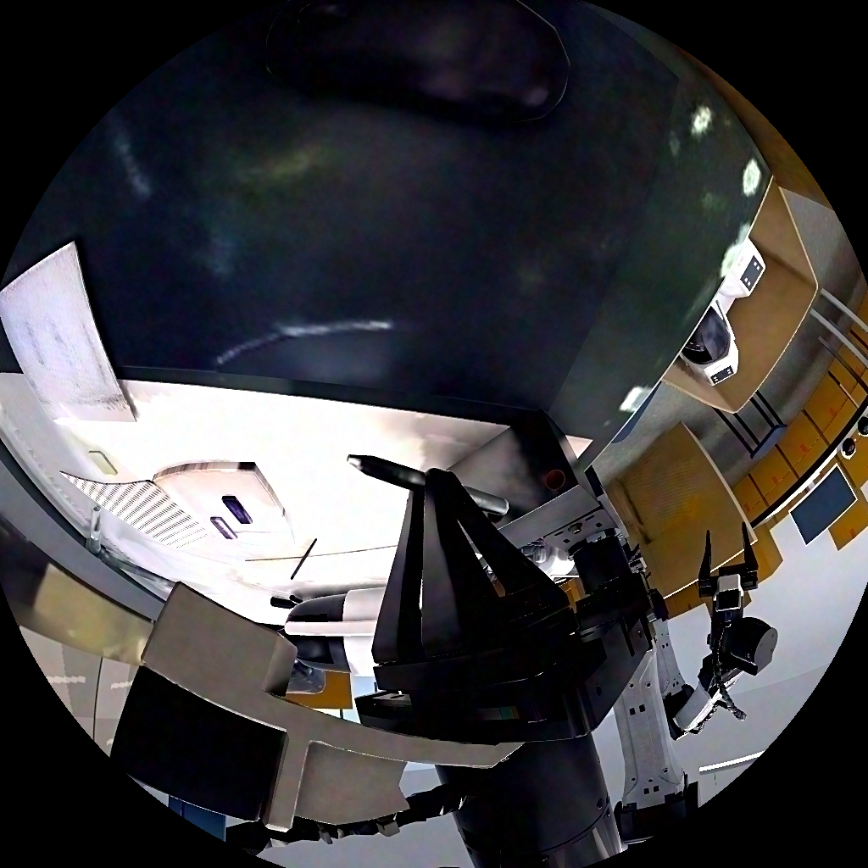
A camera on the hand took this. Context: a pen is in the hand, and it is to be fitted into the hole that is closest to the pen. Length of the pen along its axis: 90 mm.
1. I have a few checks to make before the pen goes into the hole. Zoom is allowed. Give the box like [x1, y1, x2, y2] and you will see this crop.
[430, 460, 530, 560]
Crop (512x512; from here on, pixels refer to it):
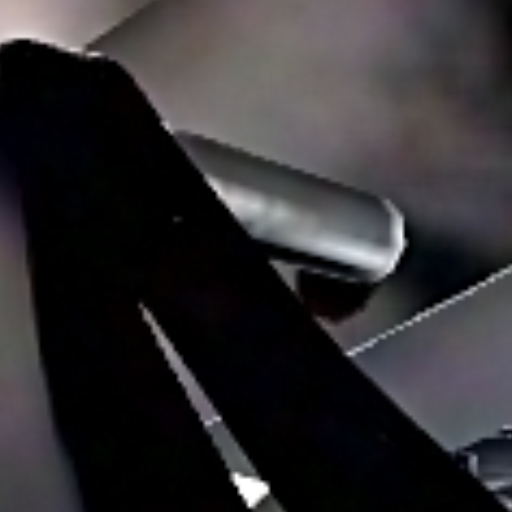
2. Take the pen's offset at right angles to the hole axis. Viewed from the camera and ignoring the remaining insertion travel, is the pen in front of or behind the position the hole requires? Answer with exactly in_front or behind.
in_front
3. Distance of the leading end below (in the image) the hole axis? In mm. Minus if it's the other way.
-4.6
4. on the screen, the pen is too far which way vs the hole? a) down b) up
b
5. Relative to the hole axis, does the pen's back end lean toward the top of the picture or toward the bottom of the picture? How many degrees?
Down, 7°
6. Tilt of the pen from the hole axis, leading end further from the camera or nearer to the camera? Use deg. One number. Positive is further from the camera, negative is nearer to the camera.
-4
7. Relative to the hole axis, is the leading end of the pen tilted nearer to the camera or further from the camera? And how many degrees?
Nearer, 4°
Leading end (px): (369, 240)
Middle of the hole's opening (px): (337, 272)
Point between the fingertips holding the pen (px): (7, 95)
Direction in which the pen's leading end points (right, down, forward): [0.76, 0.34, 0.55]
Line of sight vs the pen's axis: 40°
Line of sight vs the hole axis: 37°
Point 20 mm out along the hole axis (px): (232, 222)
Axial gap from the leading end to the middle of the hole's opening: 5.3 mm
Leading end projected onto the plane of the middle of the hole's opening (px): (394, 253)
